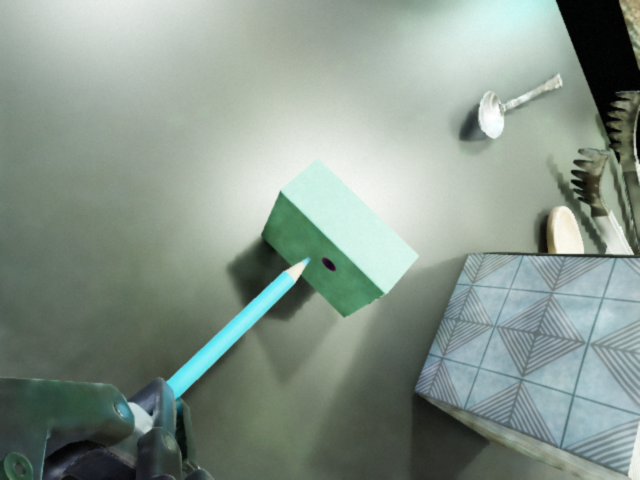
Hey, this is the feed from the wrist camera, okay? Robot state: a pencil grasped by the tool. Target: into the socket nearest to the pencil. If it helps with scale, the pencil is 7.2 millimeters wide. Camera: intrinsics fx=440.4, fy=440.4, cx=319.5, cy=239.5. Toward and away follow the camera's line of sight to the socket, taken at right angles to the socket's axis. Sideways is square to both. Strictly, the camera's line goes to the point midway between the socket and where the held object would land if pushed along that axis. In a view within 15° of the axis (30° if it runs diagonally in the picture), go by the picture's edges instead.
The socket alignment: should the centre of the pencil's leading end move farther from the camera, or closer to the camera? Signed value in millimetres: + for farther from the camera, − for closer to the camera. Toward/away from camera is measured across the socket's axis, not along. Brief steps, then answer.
Leading end at [309, 257], socket at [328, 264]
Gap along the axis ≈ 5.4 mm
Pushed straight in, it lands at [317, 250]
Its miss has a component of 2.1 px closer to the camera
Scale that way ≈ 0.92 px/mm
Offset = 2.1 / 0.92 = 2.3 mm
Answer: 2.3

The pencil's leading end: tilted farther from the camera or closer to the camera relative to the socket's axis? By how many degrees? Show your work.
If it were straight, the pencil would be seen about 66° from end-on
It's seen about 63° from end-on
Its rear end leans 66 - 63 = 3° closer to the camera, so its leading end points farther from the camera
Answer: 3° farther

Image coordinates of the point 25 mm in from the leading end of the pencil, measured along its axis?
[272, 293]

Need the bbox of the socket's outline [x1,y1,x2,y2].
[322, 257, 335, 270]

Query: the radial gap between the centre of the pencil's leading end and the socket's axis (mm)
8.6
